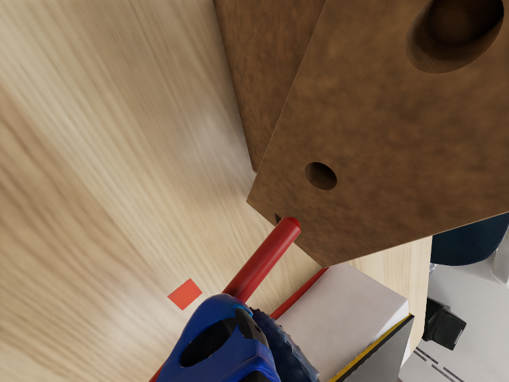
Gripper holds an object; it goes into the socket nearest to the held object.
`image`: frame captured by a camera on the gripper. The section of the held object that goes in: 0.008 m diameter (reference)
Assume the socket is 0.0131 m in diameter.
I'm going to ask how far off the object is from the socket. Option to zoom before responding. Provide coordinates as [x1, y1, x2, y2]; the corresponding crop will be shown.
[210, 110, 390, 290]
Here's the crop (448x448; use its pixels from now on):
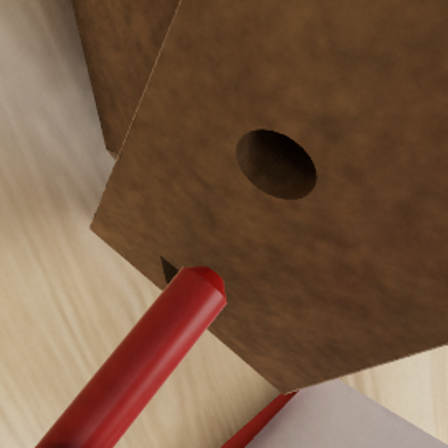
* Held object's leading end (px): [213, 274]
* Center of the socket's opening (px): [274, 165]
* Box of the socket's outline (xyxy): [236, 129, 316, 199]
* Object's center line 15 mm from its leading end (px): [146, 356]
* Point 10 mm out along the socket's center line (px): [240, 207]
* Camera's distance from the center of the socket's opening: 8.7 cm
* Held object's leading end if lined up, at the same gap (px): [210, 244]
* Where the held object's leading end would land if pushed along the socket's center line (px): [273, 196]
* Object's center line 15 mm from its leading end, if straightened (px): [151, 352]
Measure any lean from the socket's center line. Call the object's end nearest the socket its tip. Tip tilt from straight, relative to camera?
16° toward the camera.
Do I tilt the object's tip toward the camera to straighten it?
No.
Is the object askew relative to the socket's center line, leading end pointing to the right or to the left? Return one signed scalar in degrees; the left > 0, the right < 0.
-1
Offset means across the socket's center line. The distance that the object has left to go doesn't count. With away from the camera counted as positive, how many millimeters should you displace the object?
-6 mm
